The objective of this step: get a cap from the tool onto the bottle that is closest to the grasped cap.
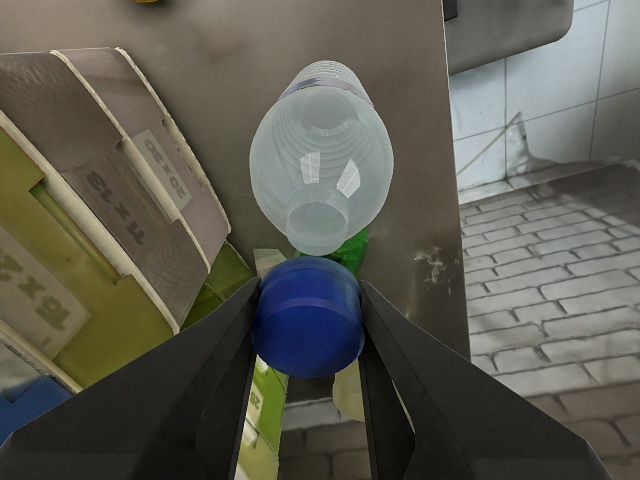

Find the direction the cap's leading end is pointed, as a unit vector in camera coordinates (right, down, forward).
[0.01, -0.51, 0.86]
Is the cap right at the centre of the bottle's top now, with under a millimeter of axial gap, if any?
No
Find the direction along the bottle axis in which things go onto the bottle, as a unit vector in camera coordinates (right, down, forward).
[0.03, -0.54, 0.84]
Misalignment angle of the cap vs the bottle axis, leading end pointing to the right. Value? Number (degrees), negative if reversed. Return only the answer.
-1
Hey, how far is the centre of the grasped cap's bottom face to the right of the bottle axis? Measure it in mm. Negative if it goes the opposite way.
-0.4
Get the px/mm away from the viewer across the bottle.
2.0
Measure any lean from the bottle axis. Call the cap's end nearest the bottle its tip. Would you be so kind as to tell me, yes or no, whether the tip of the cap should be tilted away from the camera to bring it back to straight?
No
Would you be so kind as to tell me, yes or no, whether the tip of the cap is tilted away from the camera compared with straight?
Yes
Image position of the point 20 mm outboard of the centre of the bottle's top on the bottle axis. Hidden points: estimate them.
(314, 258)
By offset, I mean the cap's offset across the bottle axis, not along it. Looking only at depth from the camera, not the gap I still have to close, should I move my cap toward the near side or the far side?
Toward the near side.
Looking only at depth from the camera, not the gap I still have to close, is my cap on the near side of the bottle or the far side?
It's on the far side.
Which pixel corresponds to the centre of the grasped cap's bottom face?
(310, 298)
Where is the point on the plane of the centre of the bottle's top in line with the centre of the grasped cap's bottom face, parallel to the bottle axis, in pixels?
(314, 245)
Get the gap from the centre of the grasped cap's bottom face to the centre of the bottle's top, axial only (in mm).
33.2 mm
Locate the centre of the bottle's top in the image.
(316, 230)
